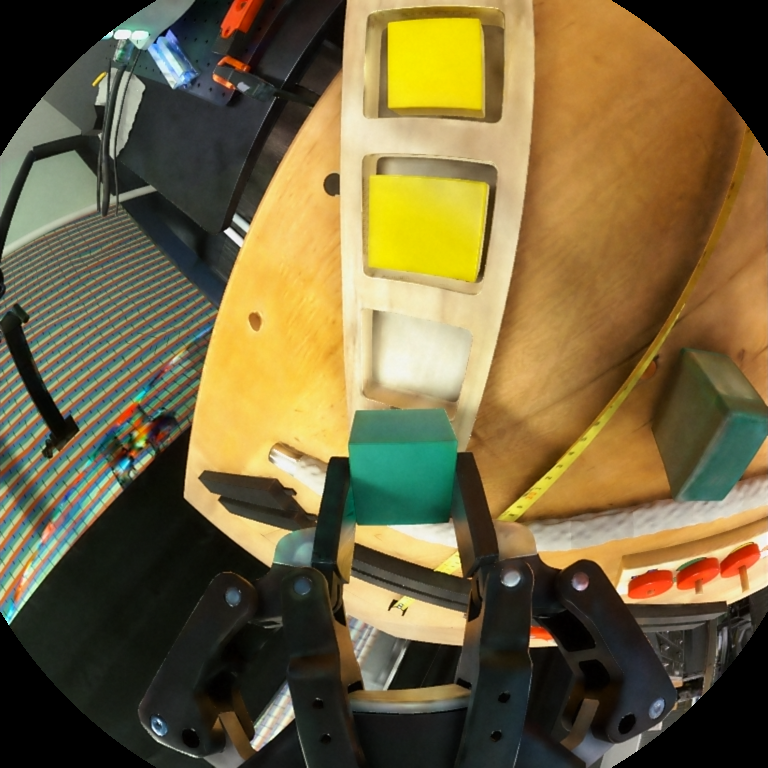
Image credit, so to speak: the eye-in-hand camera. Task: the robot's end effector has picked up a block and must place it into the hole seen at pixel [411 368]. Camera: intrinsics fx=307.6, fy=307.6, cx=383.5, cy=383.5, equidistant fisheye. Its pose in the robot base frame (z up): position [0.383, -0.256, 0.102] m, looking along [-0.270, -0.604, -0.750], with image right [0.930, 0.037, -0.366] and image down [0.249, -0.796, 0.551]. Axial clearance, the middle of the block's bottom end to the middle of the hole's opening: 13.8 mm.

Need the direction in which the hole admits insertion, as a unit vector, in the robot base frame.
[0.00, 0.00, -1.00]

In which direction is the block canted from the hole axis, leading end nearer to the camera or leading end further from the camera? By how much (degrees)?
Further, 22.9 degrees

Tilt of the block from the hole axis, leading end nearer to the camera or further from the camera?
Further

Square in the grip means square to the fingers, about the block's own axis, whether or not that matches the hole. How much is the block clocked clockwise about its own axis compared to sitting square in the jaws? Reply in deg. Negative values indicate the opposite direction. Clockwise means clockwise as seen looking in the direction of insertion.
1.3

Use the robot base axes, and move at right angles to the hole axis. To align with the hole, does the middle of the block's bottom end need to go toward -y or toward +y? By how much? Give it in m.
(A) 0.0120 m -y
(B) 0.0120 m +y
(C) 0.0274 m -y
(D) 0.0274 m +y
D

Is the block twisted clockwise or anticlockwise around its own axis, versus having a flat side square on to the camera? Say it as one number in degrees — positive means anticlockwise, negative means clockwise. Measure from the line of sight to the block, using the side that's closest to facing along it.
-3.2

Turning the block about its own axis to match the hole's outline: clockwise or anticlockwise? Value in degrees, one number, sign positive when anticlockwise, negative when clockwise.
-7.2

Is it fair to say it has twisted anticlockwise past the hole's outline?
Yes

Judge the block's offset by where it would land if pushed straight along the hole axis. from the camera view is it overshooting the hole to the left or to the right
to the right

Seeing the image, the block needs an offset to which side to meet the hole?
The left

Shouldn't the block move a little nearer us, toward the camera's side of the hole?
Yes

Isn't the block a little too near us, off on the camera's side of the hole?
No

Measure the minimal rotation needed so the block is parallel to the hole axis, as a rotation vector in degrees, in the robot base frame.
[18, -20, 0]
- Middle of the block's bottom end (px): (400, 449)
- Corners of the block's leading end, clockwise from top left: (355, 409), (445, 407), (440, 483), (361, 485)
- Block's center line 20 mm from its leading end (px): (402, 481)
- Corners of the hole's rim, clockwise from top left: (362, 307), (474, 330), (453, 422), (362, 397)
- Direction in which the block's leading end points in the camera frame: [0.01, -0.34, 0.94]
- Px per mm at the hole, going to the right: 2.8
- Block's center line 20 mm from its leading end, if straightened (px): (380, 490)
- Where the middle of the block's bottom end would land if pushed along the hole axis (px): (411, 425)
